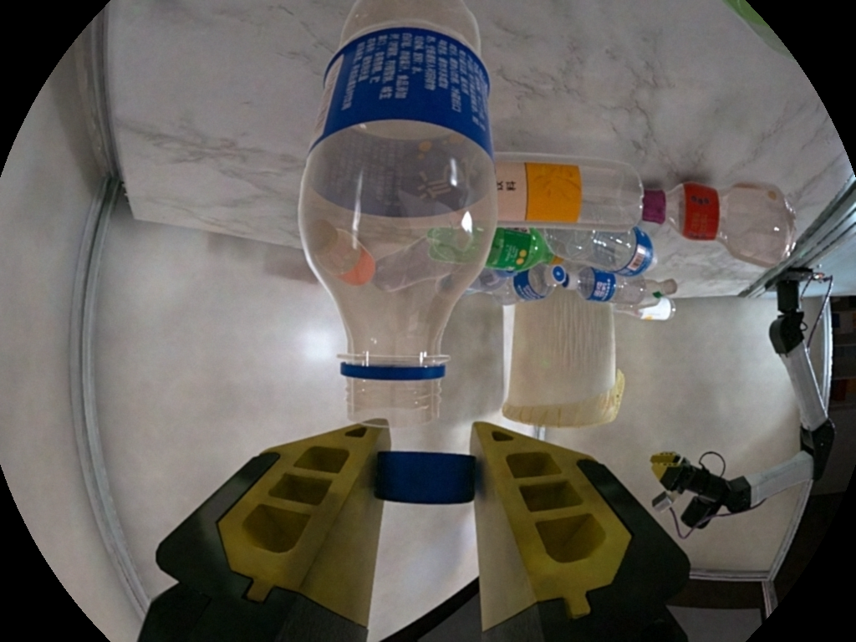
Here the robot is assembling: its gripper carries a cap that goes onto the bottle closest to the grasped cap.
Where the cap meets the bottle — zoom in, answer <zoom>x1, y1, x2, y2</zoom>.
<zoom>290, 340, 560, 610</zoom>
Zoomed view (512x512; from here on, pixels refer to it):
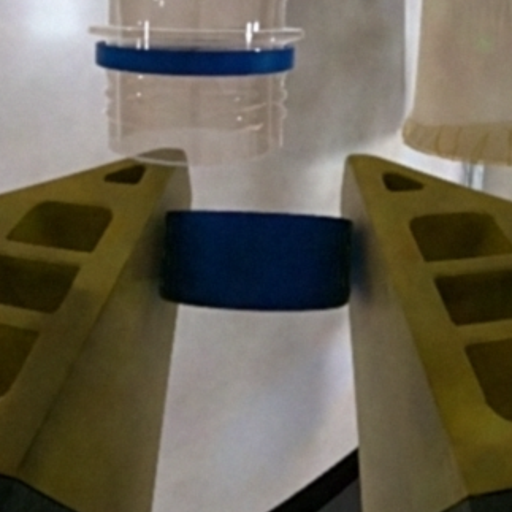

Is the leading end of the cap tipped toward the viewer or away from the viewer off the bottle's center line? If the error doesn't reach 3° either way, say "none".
away

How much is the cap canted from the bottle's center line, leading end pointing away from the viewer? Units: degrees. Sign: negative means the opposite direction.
25

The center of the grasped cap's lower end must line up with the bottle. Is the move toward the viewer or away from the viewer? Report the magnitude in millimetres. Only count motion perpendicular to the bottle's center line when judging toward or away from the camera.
1.2 mm away
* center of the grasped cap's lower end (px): (255, 220)
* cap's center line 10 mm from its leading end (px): (252, 287)
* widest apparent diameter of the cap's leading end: 197 px
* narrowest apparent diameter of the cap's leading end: 16 px
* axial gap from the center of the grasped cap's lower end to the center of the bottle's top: 11.0 mm
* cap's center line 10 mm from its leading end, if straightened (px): (253, 280)
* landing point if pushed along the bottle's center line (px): (257, 148)
